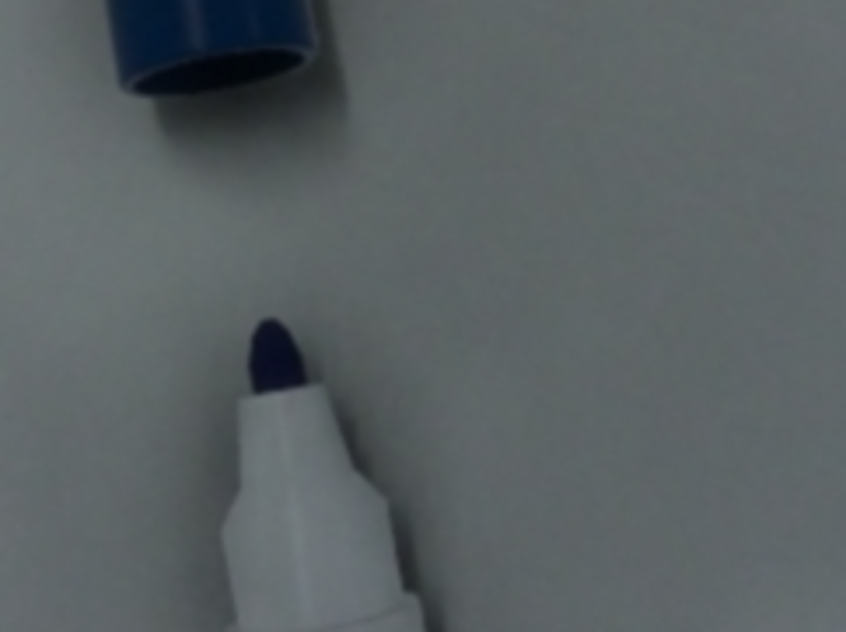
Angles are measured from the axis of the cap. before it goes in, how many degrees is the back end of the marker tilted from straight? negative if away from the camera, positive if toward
+7°
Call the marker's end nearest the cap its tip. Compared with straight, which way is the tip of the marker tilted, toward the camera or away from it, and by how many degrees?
Away from the camera, 7°
